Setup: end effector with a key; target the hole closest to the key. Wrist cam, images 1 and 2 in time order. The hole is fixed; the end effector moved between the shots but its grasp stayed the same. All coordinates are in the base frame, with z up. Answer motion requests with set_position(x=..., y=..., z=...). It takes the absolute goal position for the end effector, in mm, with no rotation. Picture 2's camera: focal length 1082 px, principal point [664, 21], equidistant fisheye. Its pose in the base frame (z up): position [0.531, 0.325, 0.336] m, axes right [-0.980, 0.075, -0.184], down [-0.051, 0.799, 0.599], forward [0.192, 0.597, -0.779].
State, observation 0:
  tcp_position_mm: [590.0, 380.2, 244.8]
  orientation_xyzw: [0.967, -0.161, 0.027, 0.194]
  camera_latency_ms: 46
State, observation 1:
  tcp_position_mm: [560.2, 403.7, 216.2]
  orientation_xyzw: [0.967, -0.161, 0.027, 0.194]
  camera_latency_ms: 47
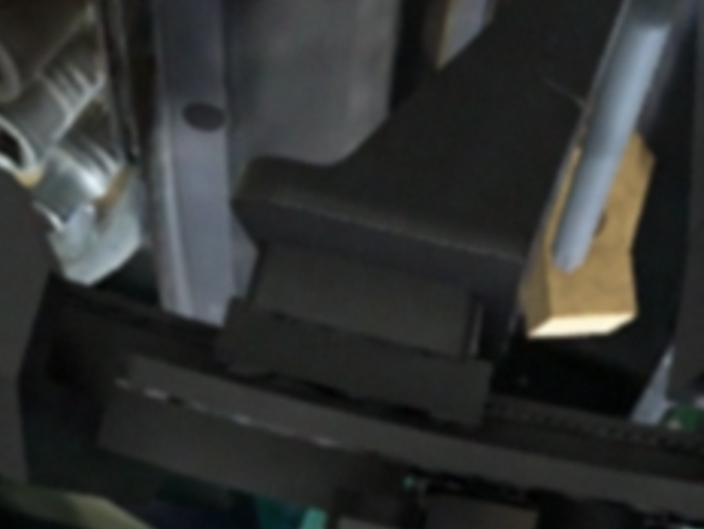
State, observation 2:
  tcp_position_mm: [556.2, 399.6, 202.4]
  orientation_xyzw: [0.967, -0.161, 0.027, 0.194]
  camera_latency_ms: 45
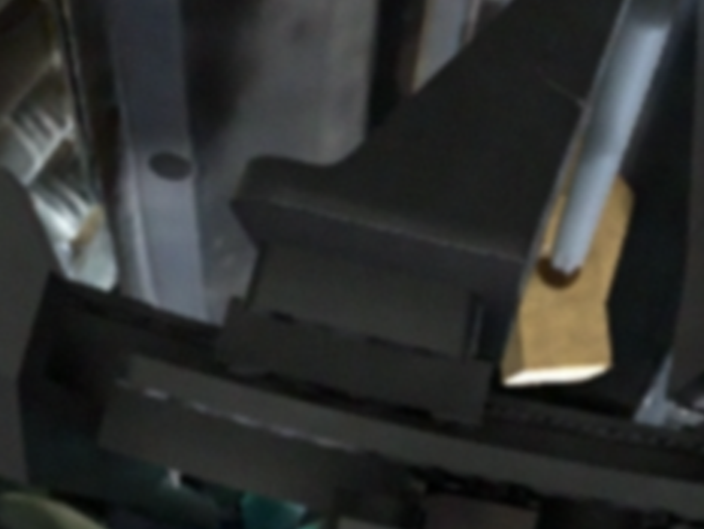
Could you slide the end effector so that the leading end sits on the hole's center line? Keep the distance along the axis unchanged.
set_position(x=556.3, y=399.8, z=202.9)
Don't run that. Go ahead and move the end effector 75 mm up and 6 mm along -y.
set_position(x=556.2, y=393.6, z=277.4)
